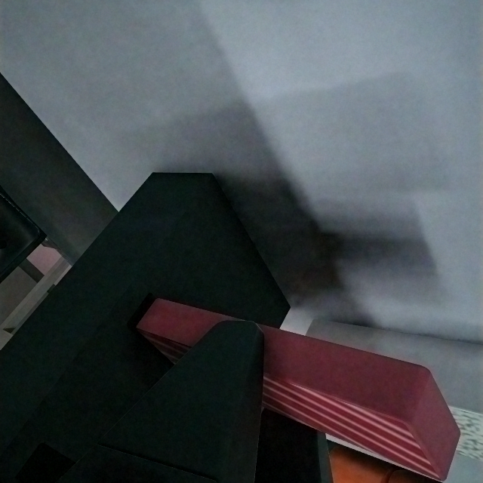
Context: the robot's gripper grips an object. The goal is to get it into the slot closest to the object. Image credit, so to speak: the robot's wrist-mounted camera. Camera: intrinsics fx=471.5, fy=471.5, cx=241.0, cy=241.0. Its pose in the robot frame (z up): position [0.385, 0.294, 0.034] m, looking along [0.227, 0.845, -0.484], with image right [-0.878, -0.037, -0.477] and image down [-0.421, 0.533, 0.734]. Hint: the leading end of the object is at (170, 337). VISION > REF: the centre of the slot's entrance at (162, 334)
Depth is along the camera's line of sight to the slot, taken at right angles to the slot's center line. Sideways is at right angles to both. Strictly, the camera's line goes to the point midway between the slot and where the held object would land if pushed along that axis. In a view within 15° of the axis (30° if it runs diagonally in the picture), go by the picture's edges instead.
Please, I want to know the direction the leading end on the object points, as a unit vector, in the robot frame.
[0.82, 0.58, -0.05]
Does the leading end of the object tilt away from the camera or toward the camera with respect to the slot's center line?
Away
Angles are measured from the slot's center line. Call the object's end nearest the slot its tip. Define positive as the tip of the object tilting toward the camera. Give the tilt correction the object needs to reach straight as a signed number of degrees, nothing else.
6
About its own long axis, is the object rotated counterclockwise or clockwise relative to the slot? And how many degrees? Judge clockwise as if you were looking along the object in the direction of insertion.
1° counterclockwise
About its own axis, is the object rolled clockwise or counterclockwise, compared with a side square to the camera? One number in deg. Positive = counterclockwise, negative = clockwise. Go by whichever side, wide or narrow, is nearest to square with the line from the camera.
-19
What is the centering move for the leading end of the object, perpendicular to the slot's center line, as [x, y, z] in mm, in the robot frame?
[0.0, 0.0, 0.0]
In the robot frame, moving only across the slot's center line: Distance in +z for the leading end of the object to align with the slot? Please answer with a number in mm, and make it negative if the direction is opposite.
0.0
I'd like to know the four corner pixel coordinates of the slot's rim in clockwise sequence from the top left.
(150, 291), (194, 342), (174, 374), (125, 325)
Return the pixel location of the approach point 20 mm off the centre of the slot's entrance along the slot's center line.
(214, 351)
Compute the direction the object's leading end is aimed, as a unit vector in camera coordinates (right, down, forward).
[-0.72, -0.07, 0.69]
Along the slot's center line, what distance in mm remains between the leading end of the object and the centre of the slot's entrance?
3.4 mm
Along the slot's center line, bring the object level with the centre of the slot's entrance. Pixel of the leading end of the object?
(162, 334)
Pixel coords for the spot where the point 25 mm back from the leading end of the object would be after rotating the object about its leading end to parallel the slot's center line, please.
(239, 359)
